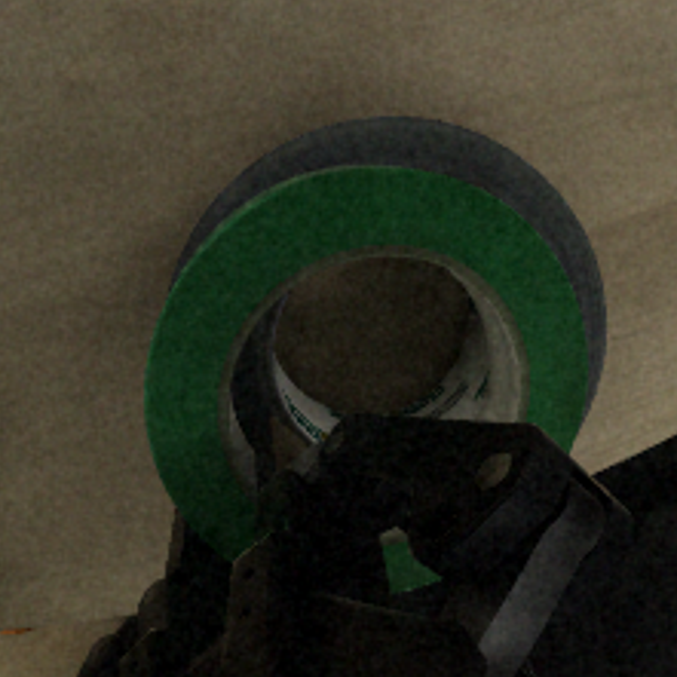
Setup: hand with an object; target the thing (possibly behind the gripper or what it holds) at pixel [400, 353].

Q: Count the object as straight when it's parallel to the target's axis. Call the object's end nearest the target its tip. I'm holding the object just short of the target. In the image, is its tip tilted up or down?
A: Up

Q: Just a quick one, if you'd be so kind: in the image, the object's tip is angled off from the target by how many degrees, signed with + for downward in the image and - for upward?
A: -2.6°

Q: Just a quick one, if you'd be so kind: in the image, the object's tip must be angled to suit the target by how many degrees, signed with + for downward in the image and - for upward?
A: +2.6°

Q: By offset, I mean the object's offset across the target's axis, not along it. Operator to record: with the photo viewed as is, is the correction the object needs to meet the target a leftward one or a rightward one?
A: Rightward

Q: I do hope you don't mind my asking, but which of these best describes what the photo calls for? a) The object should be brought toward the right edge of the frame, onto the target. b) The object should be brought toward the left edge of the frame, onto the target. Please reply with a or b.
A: a

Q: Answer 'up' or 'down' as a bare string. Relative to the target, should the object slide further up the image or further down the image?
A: up

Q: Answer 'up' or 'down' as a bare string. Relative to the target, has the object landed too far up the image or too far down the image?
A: down

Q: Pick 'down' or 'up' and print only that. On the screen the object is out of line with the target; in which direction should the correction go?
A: up
